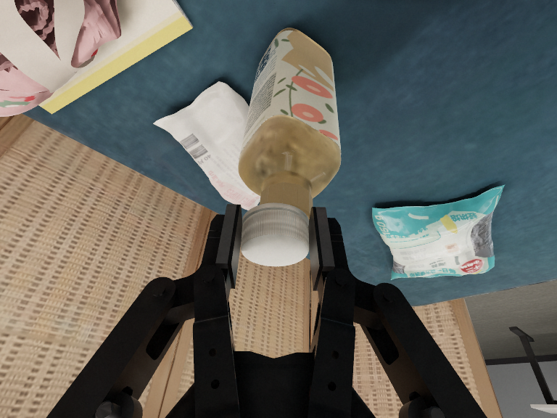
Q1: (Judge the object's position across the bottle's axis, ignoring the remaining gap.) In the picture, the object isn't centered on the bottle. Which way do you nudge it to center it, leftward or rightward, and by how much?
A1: Rightward, 5.3 mm
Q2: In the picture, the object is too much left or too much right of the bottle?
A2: Too much left
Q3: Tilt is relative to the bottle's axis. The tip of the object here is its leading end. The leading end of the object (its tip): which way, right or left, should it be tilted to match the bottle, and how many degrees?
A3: Right, 3°
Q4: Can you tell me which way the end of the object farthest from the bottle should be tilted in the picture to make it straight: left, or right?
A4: Left
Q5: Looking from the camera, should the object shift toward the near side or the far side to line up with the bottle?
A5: Far side
